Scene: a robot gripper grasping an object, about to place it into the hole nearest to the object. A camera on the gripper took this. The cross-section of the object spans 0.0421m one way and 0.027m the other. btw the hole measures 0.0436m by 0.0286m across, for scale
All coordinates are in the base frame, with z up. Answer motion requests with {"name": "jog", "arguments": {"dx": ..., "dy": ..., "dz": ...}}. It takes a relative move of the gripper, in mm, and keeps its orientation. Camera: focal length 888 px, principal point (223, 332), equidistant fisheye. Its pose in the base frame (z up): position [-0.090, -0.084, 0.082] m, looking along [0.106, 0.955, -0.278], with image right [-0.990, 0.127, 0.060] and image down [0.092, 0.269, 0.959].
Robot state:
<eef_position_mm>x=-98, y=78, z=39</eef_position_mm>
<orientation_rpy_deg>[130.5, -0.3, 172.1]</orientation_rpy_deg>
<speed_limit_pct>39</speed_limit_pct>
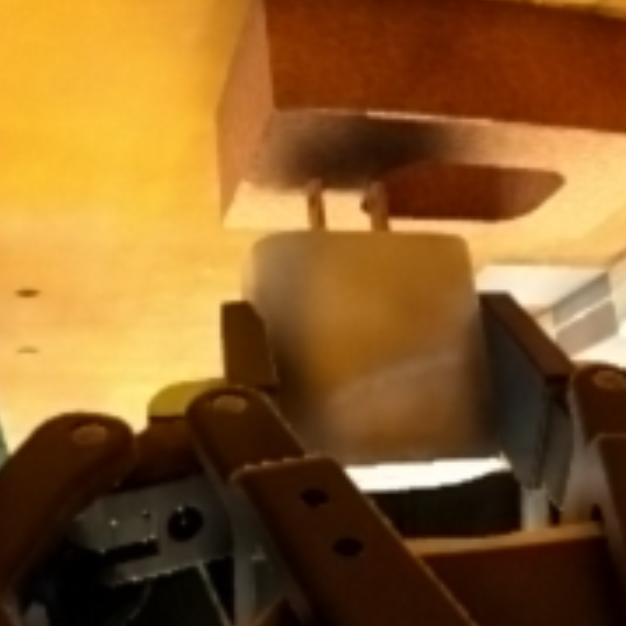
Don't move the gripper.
{"name": "jog", "arguments": {"dx": 0, "dy": 0, "dz": 0}}
